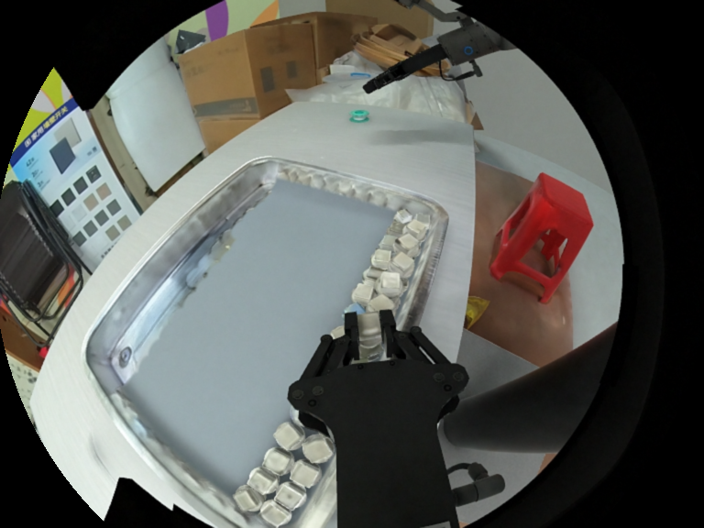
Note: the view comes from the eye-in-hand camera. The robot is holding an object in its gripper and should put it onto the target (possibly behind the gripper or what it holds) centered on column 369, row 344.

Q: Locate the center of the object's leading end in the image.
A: [368, 337]

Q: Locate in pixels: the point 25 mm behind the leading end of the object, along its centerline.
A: [368, 325]

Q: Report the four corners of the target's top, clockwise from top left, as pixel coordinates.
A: [354, 338], [375, 330], [384, 350], [362, 358]

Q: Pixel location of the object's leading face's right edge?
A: [380, 338]

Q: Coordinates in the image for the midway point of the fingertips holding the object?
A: [368, 315]

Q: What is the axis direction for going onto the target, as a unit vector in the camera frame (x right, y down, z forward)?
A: [0.02, 0.60, 0.80]

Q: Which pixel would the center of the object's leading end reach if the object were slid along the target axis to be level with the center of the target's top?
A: [367, 346]
